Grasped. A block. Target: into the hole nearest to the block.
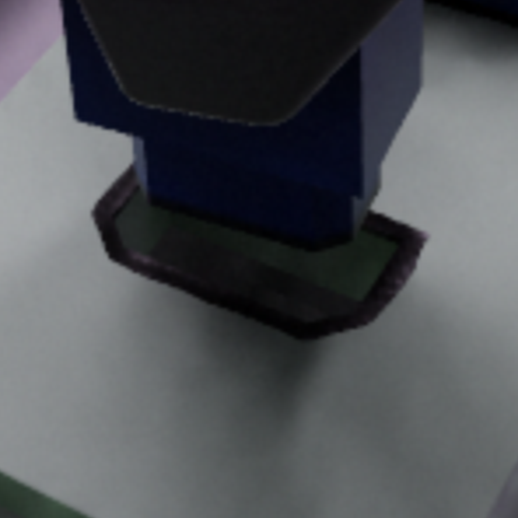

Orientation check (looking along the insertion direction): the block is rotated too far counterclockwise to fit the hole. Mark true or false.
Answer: True
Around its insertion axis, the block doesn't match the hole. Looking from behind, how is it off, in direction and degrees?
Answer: Counter-clockwise by 6°
